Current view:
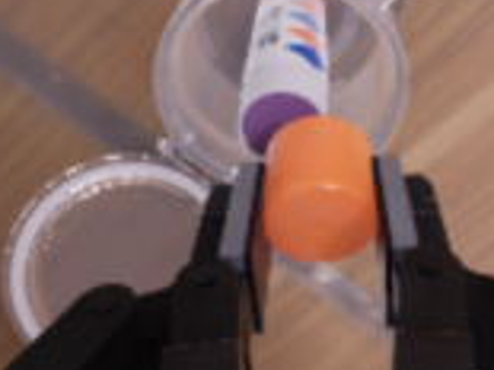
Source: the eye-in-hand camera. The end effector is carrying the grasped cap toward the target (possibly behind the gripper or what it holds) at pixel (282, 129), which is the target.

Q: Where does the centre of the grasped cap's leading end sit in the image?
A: [319, 157]
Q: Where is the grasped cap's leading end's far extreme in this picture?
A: [317, 194]
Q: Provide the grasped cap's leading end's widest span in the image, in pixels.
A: 104
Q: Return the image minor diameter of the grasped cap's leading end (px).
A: 79
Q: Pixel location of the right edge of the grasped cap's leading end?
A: [371, 158]
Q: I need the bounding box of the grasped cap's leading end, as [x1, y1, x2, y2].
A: [266, 115, 371, 194]
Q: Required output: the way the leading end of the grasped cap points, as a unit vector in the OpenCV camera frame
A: [-0.01, -0.62, 0.78]
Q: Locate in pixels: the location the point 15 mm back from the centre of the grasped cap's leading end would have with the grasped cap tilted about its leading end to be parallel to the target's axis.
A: [319, 190]
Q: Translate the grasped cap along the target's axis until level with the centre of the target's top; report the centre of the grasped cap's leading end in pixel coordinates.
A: [318, 130]
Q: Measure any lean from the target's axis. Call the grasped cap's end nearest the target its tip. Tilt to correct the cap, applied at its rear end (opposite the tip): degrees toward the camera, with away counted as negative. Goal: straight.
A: 8.7°
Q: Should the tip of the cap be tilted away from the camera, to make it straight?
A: Yes
